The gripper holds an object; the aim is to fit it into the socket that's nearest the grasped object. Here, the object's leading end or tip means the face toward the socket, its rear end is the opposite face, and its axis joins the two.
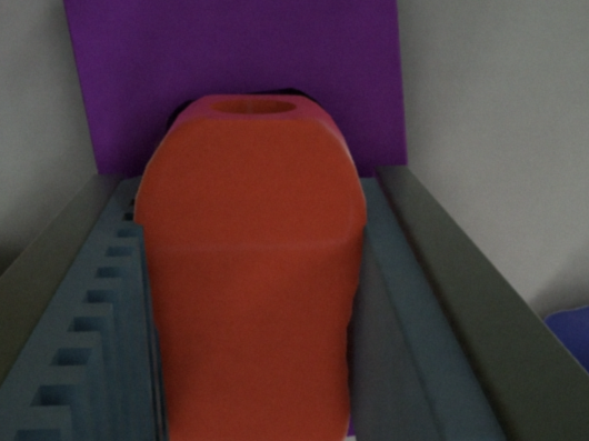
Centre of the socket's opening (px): (260,253)
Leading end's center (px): (254,257)
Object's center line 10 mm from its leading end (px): (252,294)
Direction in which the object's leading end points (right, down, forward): [0.01, -0.30, 0.95]
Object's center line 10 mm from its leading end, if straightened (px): (253,298)
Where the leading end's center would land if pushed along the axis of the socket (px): (255,239)
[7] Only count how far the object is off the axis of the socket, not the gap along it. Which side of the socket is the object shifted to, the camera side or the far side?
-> The camera side, 1.6 mm.
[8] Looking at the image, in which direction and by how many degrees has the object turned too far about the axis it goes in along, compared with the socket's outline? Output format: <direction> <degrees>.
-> clockwise 7
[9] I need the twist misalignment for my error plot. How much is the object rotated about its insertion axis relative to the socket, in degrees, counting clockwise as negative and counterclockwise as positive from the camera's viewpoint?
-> -7°
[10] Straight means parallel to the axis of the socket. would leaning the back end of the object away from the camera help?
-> yes
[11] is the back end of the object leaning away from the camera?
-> no
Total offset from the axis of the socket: 1.7 mm
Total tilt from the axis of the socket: 2°
